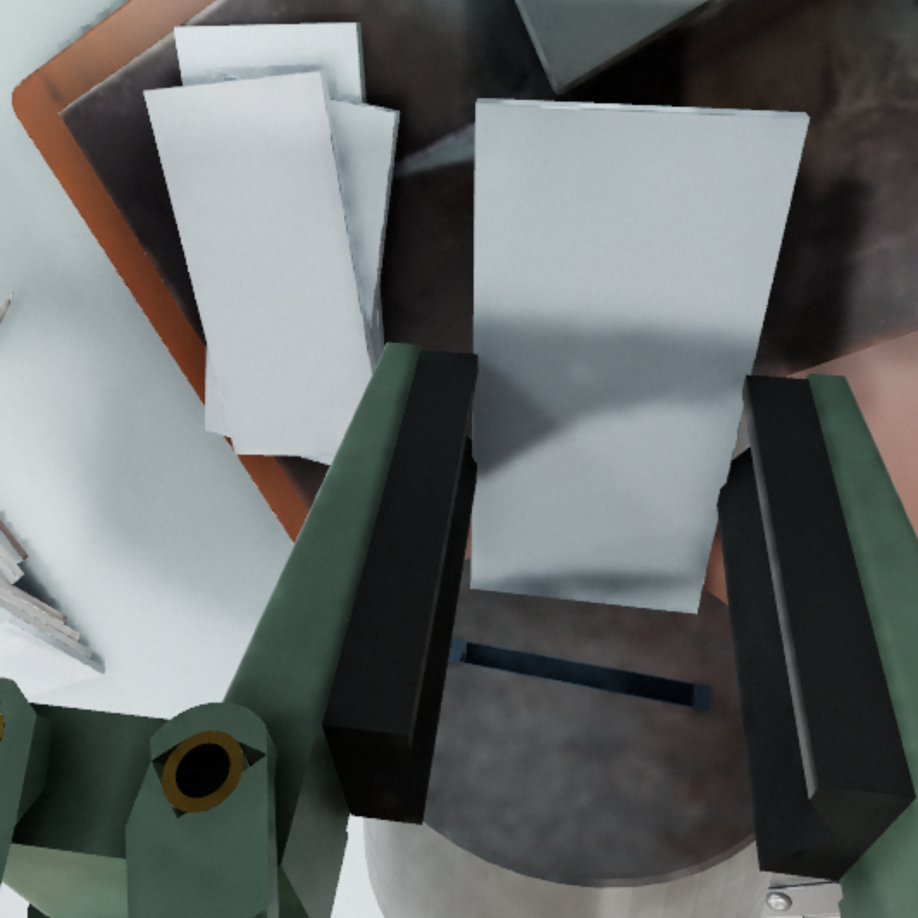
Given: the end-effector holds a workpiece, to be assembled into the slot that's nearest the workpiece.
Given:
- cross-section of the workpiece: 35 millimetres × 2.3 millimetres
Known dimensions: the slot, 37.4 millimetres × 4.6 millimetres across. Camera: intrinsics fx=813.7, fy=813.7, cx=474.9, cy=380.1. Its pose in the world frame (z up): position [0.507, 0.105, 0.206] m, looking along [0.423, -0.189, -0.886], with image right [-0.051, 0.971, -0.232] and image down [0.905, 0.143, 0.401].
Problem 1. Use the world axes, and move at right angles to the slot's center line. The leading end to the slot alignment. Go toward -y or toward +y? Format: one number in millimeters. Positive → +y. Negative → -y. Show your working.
Move to the right ≈ 0.0 mm, along [-0.03, 1.00, -0.05]
Move further from the camera ≈ -2.3 mm, along [0.00, -0.05, -1.00]
y: 0.0 × 1.0 + -2.3 × -0.05 = 0.1 mm
So: 0.1

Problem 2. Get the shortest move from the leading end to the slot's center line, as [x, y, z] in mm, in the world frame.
[0.0, 0.1, 2.3]

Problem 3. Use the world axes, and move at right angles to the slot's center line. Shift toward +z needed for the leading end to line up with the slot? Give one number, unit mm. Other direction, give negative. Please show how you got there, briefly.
Move to the right ≈ 0.0 mm, along [-0.03, 1.00, -0.05]
Move further from the camera ≈ -2.3 mm, along [0.00, -0.05, -1.00]
z: 0.0 × -0.05 + -2.3 × -1.0 = 2.3 mm
So: 2.3

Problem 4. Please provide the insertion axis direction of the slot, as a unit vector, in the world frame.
[1.00, 0.03, 0.00]

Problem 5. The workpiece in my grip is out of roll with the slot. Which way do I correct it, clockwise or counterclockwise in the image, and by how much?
Clockwise, by 6°.

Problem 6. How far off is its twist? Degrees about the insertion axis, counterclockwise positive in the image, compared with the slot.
+6

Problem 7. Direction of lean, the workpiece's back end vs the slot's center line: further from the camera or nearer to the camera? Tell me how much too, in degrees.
nearer, 8 degrees

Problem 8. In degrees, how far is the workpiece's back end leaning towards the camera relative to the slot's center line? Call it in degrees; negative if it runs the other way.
8

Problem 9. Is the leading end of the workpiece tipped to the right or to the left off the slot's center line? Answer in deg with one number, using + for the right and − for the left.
-1

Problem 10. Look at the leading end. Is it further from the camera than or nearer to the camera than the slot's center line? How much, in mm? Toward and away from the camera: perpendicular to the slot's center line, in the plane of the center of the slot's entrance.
further, 2.3 mm

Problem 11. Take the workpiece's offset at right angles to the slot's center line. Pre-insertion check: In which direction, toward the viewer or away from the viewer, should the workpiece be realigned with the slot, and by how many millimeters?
Toward the viewer, 2.3 mm

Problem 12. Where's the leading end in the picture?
[582, 596]

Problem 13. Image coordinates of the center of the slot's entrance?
[574, 672]

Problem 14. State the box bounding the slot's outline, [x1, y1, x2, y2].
[459, 642, 693, 706]

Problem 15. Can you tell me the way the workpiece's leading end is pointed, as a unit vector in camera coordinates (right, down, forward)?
[-0.01, 0.84, 0.54]

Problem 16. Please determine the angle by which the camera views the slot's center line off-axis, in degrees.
46 degrees

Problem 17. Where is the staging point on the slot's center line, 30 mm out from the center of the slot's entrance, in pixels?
[590, 517]

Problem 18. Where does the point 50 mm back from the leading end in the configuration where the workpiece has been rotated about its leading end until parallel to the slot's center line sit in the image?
[612, 292]

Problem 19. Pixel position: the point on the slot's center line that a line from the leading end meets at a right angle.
[581, 605]

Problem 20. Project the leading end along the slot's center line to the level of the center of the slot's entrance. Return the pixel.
[575, 662]
